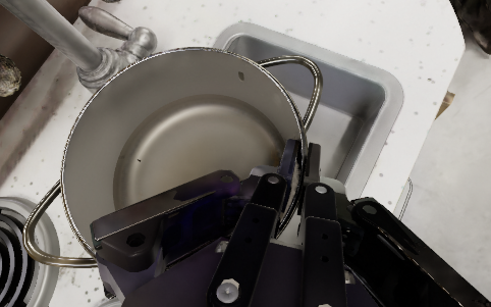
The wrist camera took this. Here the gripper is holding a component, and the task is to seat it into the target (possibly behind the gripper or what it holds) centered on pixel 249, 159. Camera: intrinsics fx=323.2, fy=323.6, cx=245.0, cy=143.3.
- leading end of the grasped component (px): (205, 180)
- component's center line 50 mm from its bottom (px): (186, 158)
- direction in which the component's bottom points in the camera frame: [0.10, 0.35, 0.93]

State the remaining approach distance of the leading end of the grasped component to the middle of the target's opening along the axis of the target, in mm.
Unclear from this far: roughly 45 to 74 mm. A closer look would settle it.
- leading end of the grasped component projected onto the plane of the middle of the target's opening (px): (224, 194)

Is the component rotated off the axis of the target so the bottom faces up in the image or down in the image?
down

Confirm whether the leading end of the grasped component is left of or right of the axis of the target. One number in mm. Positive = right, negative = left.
-21.8

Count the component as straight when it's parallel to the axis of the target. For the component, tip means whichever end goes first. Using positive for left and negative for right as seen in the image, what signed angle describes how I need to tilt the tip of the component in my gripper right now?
-4°

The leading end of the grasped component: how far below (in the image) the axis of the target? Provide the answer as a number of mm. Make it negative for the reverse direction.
29.4
